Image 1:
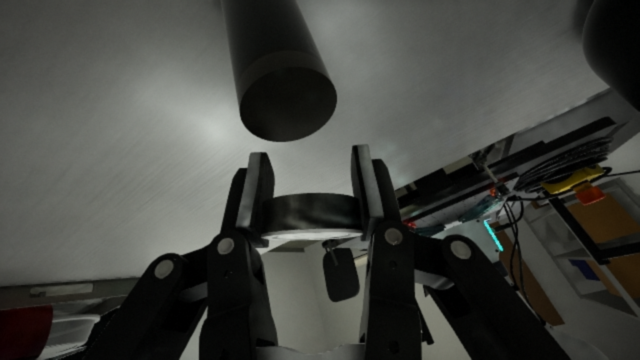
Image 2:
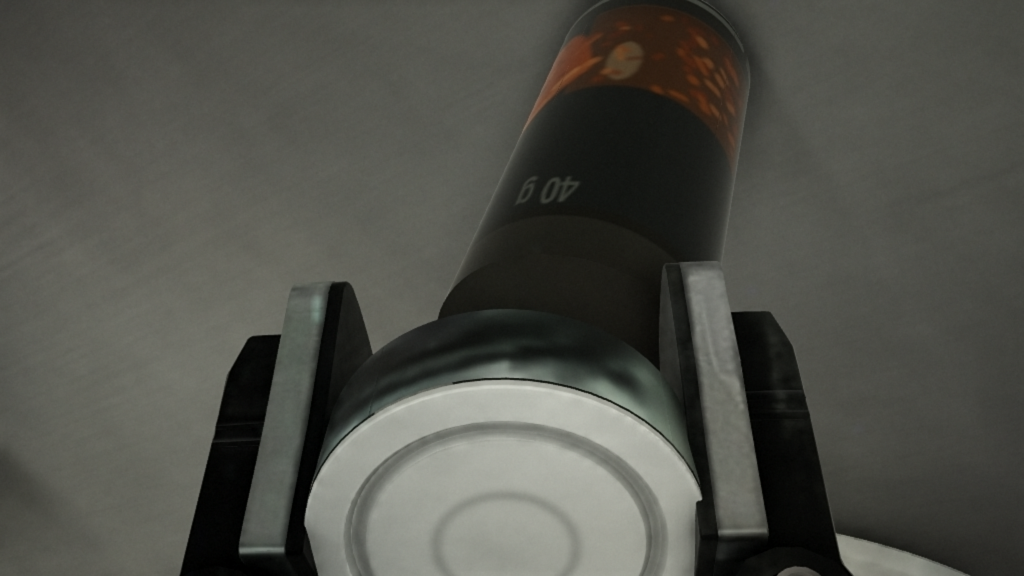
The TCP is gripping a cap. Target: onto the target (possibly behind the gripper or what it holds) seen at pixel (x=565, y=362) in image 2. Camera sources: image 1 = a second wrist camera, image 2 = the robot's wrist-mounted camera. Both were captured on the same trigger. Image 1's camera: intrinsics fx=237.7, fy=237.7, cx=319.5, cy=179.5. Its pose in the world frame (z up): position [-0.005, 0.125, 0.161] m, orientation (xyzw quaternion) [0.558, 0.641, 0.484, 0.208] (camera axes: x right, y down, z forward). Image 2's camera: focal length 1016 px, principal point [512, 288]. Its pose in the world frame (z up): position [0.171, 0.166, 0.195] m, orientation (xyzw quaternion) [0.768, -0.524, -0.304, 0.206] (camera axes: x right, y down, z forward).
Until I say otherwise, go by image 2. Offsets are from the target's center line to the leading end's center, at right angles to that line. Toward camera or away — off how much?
18.3 mm toward the camera.
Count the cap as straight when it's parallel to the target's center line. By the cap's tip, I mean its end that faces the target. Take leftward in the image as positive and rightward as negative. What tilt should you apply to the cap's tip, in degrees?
-11°
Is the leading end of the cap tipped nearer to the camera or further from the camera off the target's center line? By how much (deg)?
13° further
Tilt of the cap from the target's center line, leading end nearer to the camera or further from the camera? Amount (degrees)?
13° further
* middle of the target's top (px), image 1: [290, 110]
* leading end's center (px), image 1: [311, 204]
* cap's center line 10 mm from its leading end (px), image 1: [312, 229]
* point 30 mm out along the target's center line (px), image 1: [309, 171]
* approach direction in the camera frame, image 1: [-0.27, -0.85, 0.44]
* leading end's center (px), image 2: [508, 465]
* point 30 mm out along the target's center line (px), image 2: [515, 525]
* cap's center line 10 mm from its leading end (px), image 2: [506, 529]
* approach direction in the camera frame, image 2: [0.25, -0.64, 0.73]
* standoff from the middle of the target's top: 35.3 mm
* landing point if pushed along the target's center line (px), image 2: [574, 266]
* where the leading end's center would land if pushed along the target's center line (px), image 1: [292, 139]
